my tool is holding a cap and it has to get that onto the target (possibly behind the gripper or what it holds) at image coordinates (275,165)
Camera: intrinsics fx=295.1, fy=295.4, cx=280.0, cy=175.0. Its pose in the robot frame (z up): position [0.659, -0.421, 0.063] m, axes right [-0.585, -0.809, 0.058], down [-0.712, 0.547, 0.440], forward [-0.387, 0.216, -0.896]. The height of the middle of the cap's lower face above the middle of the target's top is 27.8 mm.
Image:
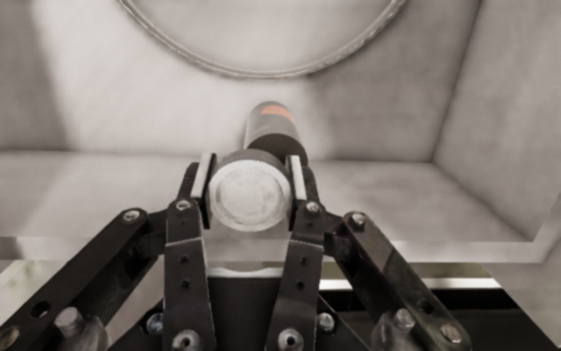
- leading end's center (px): (250, 184)
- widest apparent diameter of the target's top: 67 px
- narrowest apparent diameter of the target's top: 61 px
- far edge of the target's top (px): (274, 194)
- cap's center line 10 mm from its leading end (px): (249, 195)
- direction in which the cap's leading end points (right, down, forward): [-0.05, -0.48, 0.87]
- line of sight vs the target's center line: 24°
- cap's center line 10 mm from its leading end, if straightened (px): (250, 194)
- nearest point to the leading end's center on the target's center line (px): (277, 187)
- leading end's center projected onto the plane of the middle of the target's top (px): (252, 163)
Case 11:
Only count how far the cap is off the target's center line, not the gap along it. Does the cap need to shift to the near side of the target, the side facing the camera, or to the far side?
far
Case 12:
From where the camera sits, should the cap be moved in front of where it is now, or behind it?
behind
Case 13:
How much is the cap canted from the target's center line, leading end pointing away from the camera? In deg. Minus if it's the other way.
-3
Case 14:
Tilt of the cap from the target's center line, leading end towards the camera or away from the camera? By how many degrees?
towards, 3°
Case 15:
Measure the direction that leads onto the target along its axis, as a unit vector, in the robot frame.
[0.00, 0.00, -1.00]
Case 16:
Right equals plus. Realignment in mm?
13.6 mm
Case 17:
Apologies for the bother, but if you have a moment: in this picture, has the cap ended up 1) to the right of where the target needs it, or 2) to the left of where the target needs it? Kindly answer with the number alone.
2
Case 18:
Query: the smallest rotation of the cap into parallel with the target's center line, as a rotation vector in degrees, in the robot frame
[2, 2, 0]
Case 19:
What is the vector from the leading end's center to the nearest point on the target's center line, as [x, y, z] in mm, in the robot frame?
[-9.5, -9.9, 0.0]
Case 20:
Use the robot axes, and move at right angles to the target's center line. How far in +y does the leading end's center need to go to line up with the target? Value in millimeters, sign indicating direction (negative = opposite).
-9.9
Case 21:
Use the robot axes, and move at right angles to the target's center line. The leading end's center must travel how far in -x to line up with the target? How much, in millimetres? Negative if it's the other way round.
+9.5
